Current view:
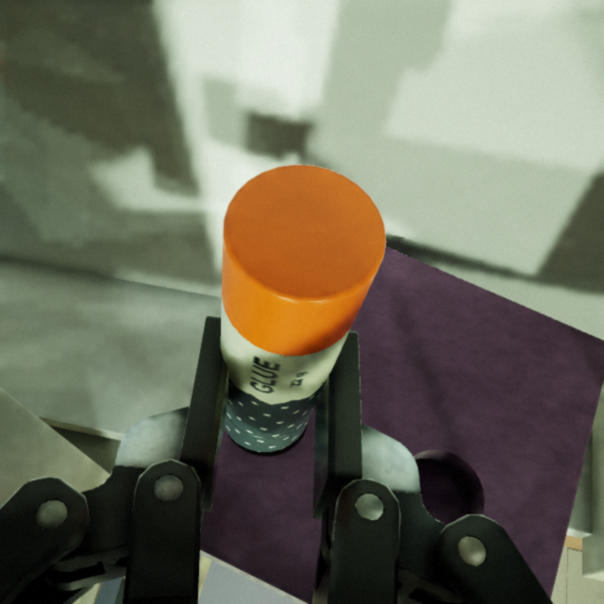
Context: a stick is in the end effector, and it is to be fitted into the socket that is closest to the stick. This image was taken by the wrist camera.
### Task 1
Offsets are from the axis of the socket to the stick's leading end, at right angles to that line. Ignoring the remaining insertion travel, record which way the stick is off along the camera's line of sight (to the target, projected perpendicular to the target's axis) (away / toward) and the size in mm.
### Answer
Toward, 3.7 mm
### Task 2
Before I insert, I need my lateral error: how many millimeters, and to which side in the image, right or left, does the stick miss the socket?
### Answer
0.6 mm, left
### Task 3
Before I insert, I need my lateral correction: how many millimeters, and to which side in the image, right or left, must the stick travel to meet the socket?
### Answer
0.6 mm, right
